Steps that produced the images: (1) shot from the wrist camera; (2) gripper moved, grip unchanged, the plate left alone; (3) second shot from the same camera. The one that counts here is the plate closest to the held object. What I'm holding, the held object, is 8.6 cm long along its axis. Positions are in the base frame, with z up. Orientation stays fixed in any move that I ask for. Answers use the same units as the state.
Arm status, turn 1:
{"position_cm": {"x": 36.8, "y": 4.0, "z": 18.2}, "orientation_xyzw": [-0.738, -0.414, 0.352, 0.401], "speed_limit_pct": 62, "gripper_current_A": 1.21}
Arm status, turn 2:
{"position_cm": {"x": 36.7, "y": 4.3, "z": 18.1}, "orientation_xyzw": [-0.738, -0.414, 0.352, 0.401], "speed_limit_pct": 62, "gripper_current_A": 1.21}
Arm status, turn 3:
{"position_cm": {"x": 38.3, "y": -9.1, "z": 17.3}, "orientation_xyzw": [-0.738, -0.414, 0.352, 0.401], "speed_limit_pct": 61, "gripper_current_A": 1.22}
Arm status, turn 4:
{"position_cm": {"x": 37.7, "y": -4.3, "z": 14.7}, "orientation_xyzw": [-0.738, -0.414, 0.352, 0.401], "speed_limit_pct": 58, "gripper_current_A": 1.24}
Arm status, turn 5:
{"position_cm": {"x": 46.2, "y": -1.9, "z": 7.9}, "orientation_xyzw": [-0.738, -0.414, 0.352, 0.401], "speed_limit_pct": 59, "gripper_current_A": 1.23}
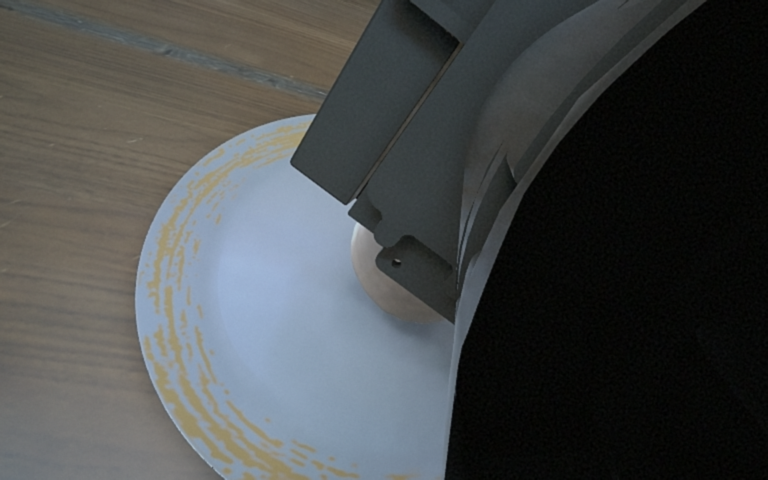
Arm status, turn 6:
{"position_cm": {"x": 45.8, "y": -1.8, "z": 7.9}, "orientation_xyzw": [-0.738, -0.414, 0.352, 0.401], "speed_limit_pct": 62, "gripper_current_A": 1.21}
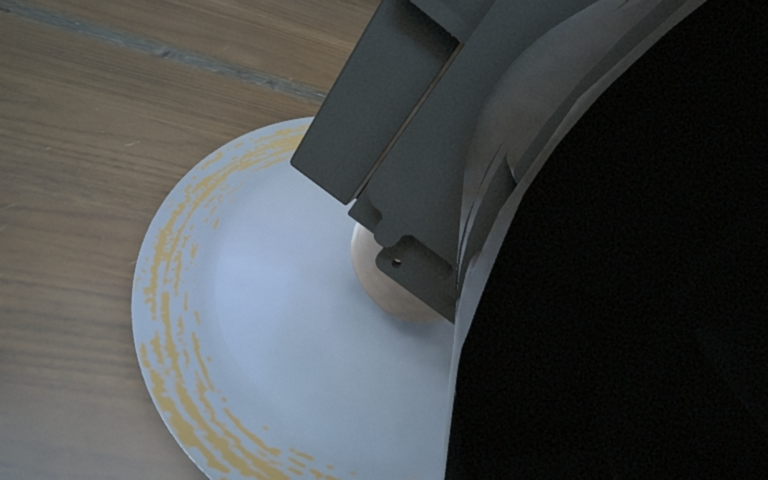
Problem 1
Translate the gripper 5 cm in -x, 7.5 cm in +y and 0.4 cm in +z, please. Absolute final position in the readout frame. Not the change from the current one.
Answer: {"x": 40.8, "y": 5.7, "z": 8.3}

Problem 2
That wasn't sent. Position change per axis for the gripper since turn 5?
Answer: {"x": -0.4, "y": 0.1, "z": 0.0}
